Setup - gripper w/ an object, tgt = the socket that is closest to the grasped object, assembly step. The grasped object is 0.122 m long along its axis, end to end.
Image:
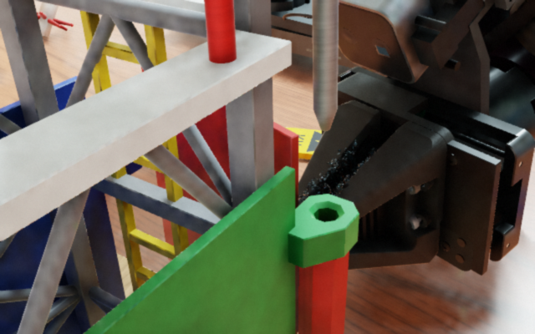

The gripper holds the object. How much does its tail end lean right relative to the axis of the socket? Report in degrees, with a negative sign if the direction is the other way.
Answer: -2
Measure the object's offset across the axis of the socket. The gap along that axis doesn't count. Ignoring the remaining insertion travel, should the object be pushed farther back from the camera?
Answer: No.
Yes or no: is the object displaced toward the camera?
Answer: No
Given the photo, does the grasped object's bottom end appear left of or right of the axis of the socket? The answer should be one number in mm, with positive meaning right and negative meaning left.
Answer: -1.0
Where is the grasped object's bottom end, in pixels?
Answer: (325, 129)
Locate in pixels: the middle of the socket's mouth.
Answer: (326, 211)
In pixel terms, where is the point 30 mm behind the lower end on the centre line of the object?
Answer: (325, 14)
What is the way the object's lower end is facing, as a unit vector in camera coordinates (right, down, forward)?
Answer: [0.05, 0.85, 0.53]
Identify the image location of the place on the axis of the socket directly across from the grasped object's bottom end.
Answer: (329, 132)
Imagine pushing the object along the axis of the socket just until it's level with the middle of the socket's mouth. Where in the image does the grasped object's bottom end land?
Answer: (322, 208)
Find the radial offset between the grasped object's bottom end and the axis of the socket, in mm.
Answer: 1.6 mm
